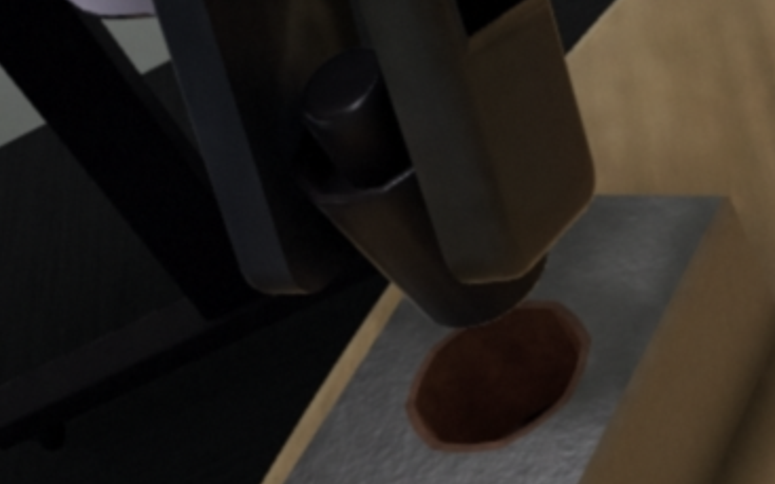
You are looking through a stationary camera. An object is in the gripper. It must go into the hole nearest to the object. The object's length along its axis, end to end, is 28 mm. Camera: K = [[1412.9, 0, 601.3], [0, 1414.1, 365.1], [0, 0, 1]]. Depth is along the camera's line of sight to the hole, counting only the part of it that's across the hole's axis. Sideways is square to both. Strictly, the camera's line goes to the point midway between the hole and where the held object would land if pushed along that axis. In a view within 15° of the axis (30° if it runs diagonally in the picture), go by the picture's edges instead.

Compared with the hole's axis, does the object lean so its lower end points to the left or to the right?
Right
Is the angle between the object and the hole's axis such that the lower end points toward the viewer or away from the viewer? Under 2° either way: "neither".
Away
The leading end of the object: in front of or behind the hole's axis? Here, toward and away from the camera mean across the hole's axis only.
In front
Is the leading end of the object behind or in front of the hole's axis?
In front
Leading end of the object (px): (481, 267)
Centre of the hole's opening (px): (496, 373)
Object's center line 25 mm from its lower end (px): (361, 107)
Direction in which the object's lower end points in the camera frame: [0.37, 0.53, 0.76]
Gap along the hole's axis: 15.2 mm
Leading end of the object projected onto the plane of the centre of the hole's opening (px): (540, 361)
